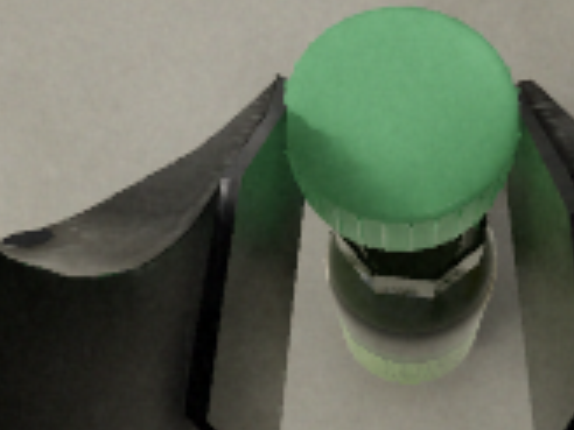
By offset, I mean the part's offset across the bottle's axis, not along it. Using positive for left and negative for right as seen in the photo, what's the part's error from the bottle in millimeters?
+2.2 mm
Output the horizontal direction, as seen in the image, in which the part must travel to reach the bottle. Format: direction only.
right
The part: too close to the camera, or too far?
Too far
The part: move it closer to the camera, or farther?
Closer
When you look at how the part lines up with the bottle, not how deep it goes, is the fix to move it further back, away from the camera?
No
